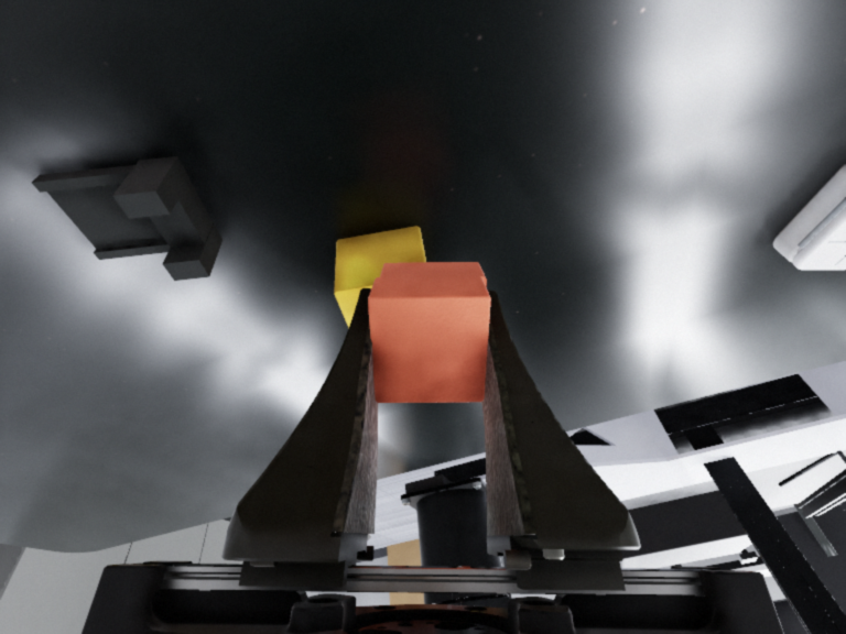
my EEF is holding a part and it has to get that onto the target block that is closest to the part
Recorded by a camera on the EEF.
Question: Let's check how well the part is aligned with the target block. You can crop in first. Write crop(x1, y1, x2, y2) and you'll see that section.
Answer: crop(210, 90, 550, 430)
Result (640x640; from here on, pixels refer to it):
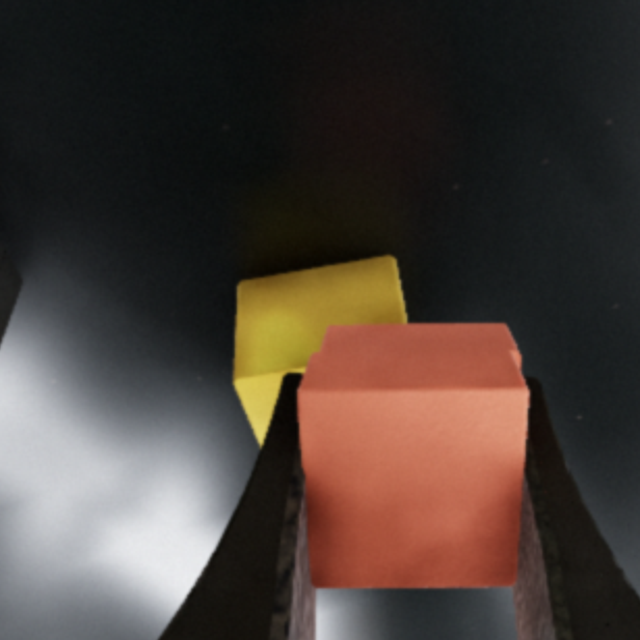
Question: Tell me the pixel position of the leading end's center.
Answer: [417, 410]
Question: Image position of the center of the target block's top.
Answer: [338, 421]
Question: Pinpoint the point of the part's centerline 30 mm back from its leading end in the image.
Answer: [421, 486]
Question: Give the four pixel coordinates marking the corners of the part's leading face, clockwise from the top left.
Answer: [326, 323], [508, 321], [499, 489], [335, 490]
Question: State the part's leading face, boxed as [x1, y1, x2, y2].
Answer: [326, 321, 508, 490]
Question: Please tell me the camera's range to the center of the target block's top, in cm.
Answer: 15.5 cm
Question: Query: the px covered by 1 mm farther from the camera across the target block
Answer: 3.2
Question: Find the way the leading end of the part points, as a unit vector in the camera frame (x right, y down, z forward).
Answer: [0.00, -0.41, 0.91]
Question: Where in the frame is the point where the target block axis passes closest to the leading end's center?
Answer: [341, 455]
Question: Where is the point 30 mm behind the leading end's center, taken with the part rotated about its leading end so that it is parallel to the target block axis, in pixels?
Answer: [440, 543]
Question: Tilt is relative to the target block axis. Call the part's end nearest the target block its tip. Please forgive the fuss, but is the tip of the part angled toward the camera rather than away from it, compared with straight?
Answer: No
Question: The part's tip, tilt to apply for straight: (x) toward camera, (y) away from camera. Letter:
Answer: x
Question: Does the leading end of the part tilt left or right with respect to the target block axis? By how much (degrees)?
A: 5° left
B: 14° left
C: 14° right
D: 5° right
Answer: D
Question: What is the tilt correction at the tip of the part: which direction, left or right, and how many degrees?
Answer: Left, 5°
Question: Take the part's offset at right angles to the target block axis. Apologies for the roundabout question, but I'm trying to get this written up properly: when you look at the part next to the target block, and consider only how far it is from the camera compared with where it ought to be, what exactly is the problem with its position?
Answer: It's too close to the camera
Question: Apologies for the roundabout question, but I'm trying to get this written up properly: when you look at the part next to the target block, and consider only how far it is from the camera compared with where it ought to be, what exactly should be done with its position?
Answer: Move it farther from the camera
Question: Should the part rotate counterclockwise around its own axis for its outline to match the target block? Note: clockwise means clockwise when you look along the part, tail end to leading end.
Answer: Yes
